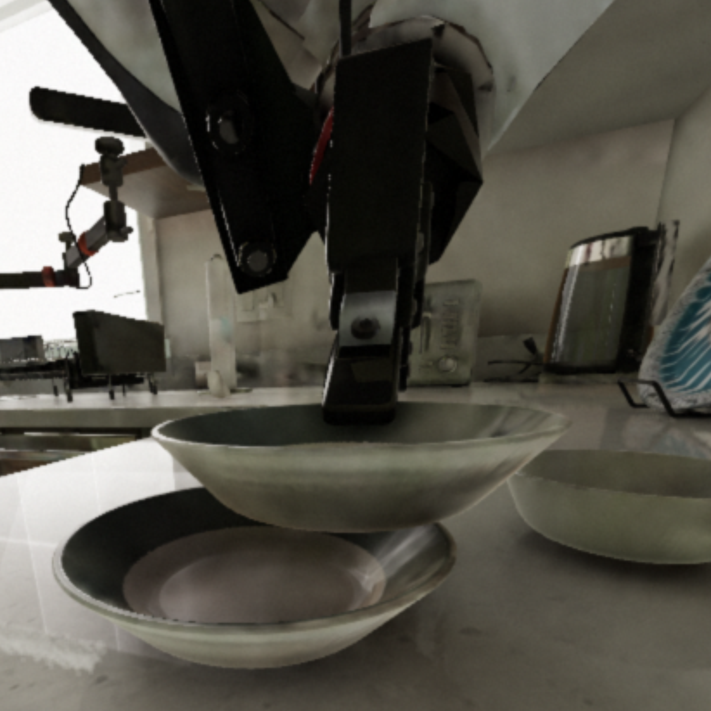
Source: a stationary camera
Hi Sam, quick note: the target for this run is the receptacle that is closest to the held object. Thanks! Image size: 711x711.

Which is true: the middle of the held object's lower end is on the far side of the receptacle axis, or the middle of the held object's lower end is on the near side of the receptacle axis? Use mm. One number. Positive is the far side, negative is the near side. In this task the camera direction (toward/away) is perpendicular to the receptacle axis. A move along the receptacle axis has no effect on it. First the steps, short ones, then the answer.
Leading end at (341, 498), receptacle at (252, 528)
Gap along the axis ≈ 4.9 mm
Pushed straight in, it lands at (340, 517)
Its miss has a component of 10.8 px to the far side
Scale that way ≈ 1.31 px/mm
Offset = 10.8 / 1.31 = 8.2 mm
Final answer: +8.2
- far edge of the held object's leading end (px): (332, 472)
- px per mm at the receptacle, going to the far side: 1.4
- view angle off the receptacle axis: 71°
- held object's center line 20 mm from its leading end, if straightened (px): (342, 416)
